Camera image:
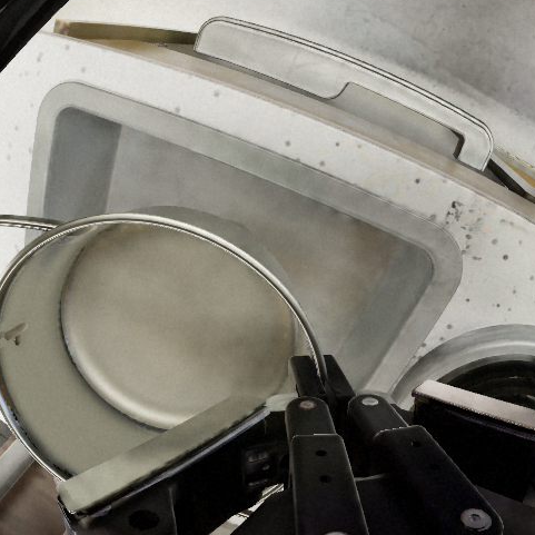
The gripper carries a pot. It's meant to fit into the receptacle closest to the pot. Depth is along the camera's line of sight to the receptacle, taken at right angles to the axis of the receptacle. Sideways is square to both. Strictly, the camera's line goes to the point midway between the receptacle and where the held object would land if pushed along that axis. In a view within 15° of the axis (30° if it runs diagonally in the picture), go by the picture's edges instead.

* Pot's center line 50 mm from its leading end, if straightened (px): (123, 394)

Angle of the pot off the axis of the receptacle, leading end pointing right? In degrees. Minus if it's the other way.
-4.7
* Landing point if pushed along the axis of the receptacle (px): (212, 281)
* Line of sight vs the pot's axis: 27.2°

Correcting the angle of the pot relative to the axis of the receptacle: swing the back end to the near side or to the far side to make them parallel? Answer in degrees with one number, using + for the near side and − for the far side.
-15.5

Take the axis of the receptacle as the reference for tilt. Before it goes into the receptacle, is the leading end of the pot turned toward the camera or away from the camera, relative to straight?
away
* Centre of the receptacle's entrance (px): (193, 292)
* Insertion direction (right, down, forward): [0.32, -0.39, 0.86]
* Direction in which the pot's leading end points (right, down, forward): [0.10, -0.24, 0.96]
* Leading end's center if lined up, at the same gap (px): (156, 338)

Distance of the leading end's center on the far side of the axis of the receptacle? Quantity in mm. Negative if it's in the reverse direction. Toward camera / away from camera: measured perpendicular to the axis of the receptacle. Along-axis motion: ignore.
-14.0

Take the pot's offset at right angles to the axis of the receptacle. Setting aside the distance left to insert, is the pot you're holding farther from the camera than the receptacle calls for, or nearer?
Nearer
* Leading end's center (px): (175, 327)
